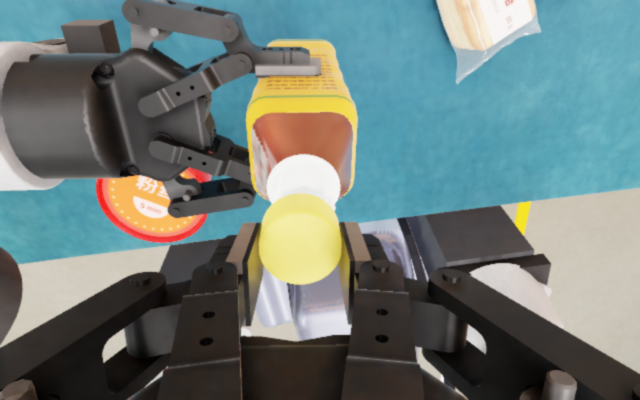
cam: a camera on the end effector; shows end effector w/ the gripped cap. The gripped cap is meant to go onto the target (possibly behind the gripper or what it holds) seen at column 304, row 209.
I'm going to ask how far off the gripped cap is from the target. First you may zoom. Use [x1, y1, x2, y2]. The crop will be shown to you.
[230, 140, 360, 270]
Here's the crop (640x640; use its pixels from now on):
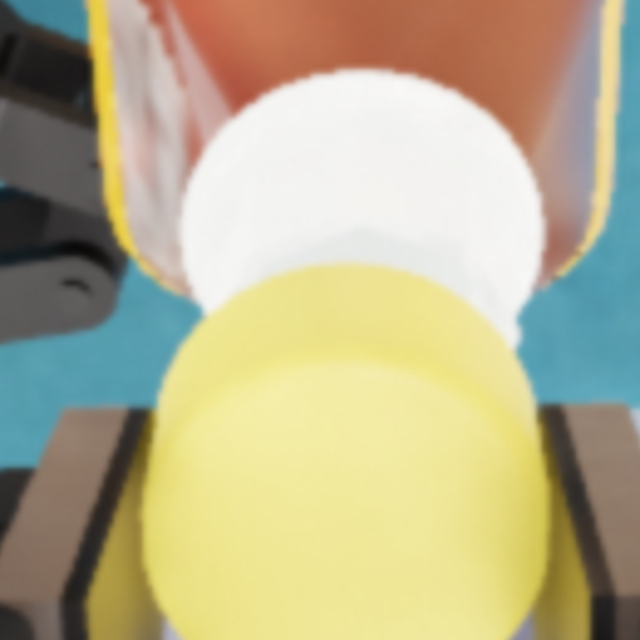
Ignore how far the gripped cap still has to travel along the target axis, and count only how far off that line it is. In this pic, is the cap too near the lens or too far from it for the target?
Too far
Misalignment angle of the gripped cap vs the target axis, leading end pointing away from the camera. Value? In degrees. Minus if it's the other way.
+10
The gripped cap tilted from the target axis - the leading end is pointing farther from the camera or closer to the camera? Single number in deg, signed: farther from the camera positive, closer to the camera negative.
+10
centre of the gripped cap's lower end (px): (346, 439)
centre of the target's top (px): (365, 342)
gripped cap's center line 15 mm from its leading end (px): (347, 527)
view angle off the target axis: 33°
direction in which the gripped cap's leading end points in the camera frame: [-0.05, -0.37, 0.93]
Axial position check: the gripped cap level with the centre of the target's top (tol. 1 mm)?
no
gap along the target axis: 8 mm
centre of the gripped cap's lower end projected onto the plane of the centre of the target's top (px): (346, 382)
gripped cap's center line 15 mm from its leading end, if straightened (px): (346, 557)
